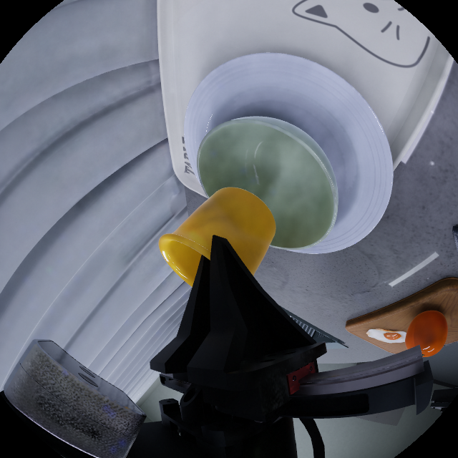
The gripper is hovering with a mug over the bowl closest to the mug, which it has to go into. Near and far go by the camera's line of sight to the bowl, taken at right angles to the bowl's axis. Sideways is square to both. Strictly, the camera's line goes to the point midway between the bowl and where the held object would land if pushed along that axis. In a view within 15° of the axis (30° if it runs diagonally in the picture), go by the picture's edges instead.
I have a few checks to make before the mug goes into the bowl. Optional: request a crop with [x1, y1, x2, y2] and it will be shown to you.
[110, 40, 380, 310]
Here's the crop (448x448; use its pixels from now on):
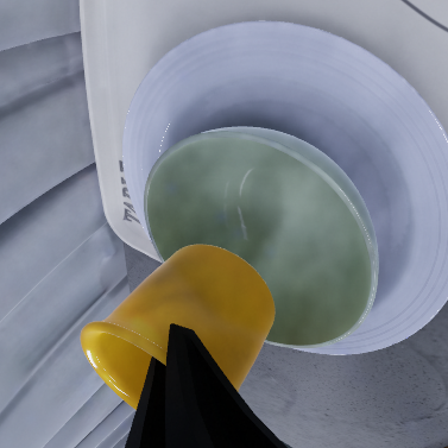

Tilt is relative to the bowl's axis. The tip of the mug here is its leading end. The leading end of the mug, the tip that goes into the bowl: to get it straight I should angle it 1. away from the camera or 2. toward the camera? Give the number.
2

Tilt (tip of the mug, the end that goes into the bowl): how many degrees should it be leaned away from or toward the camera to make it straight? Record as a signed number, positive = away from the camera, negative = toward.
-6°

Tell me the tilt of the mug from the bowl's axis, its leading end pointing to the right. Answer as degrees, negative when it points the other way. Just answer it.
-1

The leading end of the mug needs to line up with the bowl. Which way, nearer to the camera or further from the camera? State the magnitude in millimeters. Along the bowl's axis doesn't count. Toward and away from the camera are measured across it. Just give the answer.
Nearer, 24.2 mm

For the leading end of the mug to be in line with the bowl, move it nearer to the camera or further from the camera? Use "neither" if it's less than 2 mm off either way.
Nearer
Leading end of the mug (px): (219, 294)
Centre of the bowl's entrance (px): (245, 259)
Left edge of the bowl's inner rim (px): (149, 185)
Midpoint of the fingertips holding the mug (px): (177, 337)
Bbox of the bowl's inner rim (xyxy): [147, 137, 370, 345]
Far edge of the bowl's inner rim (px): (205, 308)
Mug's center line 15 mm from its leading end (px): (206, 311)
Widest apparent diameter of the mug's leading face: 119 px
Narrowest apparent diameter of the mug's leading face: 77 px
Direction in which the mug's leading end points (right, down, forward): [0.51, -0.65, 0.57]
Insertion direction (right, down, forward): [0.56, -0.68, 0.48]
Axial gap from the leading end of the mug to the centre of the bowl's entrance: 11.6 mm
